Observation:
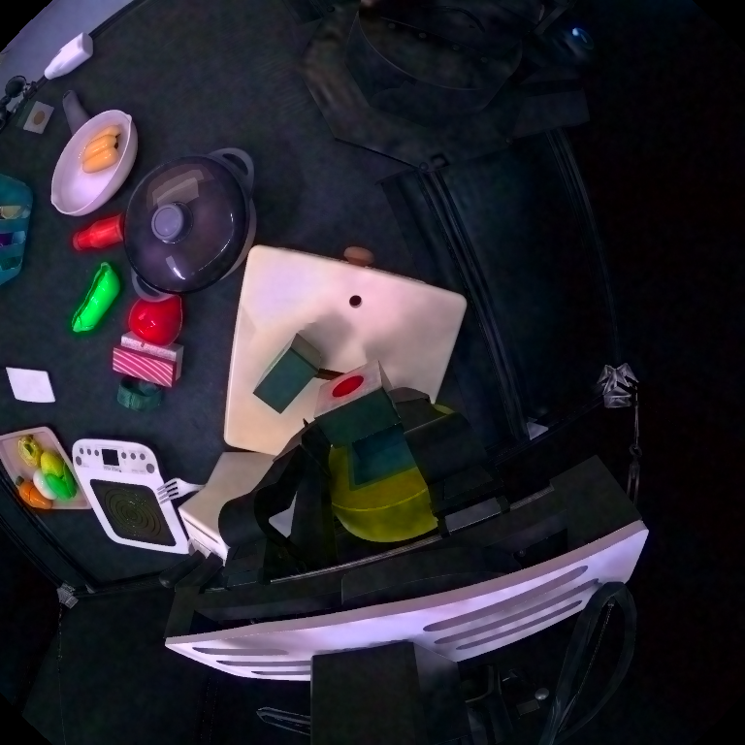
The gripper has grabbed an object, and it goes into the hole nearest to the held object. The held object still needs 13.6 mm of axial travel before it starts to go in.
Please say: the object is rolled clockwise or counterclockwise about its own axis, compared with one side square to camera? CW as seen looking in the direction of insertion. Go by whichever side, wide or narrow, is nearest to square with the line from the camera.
Clockwise

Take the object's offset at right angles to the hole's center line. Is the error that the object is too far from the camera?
Yes

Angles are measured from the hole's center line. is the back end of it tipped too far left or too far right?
left

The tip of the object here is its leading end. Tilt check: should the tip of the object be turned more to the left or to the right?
left

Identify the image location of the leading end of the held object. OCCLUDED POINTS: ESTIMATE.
[366, 417]

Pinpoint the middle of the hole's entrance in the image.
[387, 448]

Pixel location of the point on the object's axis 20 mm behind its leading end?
[348, 388]

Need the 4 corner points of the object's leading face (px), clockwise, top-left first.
[337, 413], [393, 388], [401, 422], [334, 450]

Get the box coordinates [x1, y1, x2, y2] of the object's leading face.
[334, 388, 401, 450]

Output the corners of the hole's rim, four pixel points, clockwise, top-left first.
[351, 442], [414, 416], [432, 455], [354, 486]

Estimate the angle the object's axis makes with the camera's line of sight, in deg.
62 deg

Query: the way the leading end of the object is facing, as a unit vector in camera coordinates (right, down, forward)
[0.44, 0.82, 0.38]

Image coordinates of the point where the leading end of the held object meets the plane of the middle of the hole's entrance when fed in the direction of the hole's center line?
[375, 437]

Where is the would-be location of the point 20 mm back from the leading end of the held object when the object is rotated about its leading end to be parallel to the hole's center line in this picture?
[350, 386]
